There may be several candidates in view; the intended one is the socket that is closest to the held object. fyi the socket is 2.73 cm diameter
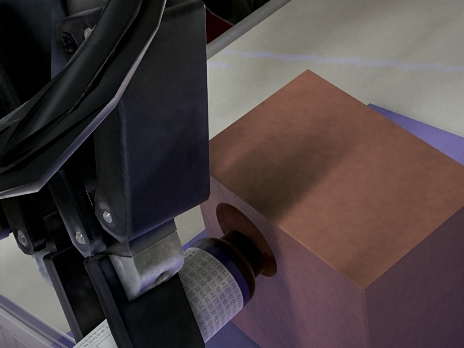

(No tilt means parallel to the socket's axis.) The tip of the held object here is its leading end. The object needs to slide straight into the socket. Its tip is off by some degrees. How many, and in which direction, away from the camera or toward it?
8 degrees, away from the camera.

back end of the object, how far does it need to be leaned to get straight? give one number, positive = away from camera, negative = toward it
+8°

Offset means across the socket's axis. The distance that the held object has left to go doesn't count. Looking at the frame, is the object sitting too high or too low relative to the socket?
Too low

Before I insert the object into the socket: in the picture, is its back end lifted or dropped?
Dropped
